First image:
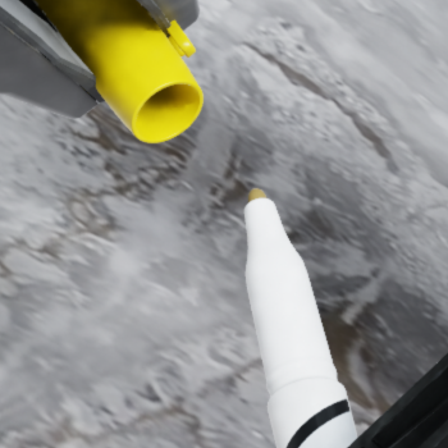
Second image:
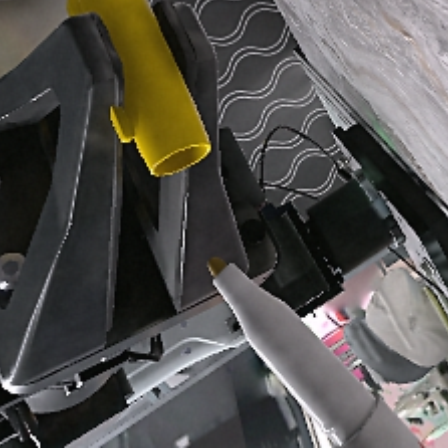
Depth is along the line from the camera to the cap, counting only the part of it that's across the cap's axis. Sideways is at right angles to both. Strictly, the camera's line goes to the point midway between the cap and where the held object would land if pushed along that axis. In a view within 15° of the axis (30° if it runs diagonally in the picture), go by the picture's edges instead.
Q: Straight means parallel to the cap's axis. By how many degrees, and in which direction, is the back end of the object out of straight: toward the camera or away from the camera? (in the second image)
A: 7°, away from the camera
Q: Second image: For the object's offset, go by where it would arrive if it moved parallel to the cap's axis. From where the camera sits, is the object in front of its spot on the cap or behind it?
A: in front
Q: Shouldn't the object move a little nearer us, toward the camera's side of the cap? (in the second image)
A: No
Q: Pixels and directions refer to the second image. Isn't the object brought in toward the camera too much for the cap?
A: Yes
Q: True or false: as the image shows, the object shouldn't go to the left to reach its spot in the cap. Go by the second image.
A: True
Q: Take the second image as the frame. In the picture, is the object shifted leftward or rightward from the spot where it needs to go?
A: It's shifted leftward.
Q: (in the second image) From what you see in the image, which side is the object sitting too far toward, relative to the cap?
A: The left
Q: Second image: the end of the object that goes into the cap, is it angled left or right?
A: left
